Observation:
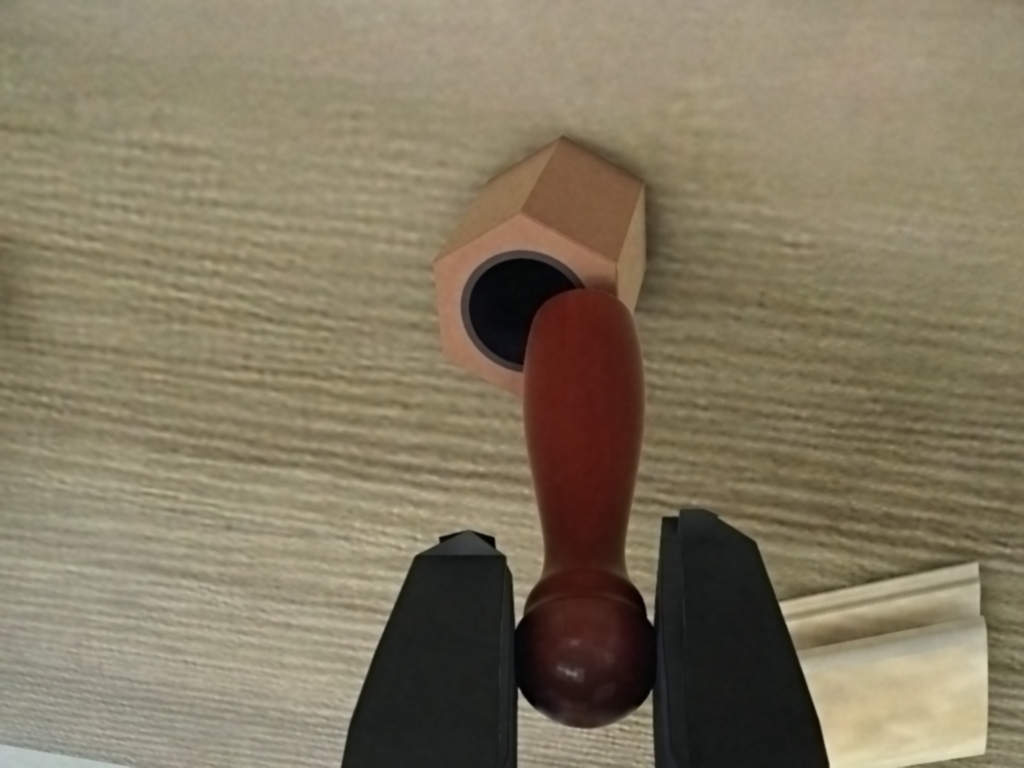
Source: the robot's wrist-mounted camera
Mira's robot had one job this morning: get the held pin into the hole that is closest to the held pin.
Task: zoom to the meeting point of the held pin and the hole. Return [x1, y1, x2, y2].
[370, 140, 870, 640]
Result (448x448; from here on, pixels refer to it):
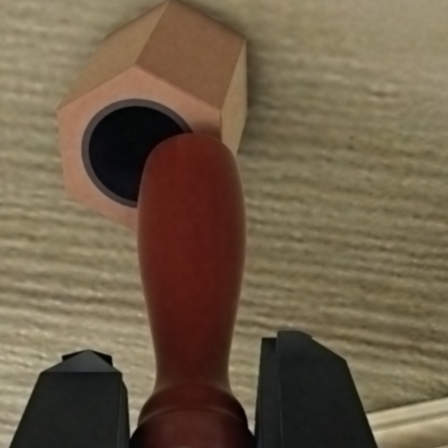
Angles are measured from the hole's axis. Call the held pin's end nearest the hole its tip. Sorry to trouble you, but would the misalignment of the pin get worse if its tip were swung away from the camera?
No
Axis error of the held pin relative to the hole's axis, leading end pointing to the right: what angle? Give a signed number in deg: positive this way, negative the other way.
-13
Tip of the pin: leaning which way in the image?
Left
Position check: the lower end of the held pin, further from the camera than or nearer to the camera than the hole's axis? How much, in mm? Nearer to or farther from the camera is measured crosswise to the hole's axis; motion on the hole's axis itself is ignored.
Nearer, 3 mm
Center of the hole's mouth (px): (140, 155)
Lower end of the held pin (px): (191, 168)
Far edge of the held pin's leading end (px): (175, 201)
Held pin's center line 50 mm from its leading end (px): (192, 382)
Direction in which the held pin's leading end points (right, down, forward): [0.04, -0.66, 0.75]
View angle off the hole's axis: 27 degrees
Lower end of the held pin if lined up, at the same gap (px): (136, 163)
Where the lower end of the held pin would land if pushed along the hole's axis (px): (194, 159)
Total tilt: 16 degrees
